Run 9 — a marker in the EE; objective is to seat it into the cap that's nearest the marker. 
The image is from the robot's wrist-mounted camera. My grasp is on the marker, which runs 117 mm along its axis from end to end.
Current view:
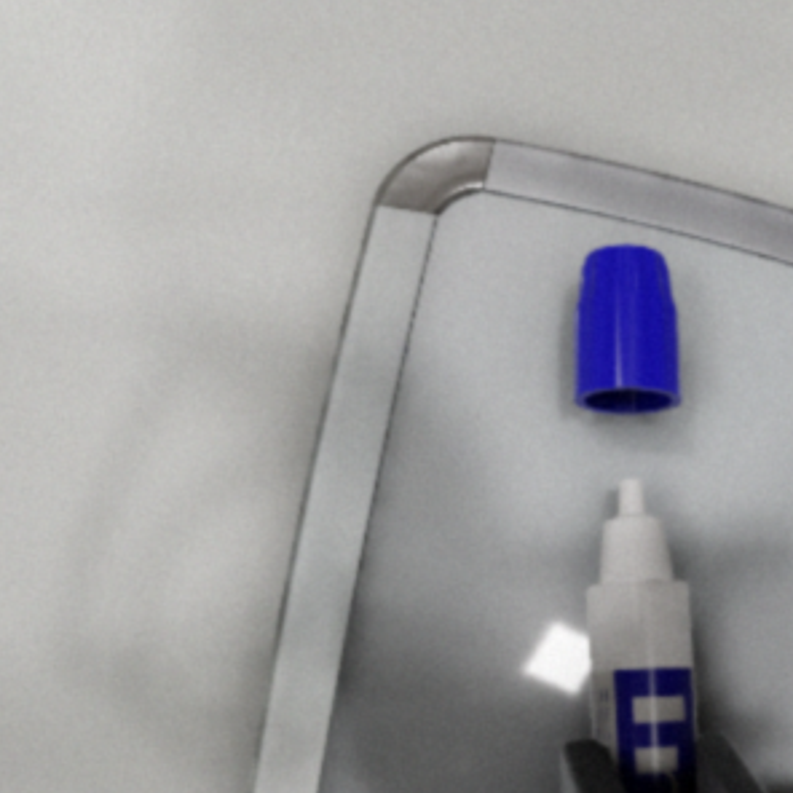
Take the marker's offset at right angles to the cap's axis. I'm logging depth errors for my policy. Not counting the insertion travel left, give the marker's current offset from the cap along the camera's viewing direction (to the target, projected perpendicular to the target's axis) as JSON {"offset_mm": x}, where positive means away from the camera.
{"offset_mm": 3}
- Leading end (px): (630, 481)
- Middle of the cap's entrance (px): (628, 401)
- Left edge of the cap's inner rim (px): (583, 401)
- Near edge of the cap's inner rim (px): (627, 389)
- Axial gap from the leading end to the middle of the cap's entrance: 14 mm
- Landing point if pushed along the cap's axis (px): (629, 405)
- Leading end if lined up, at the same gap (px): (628, 478)
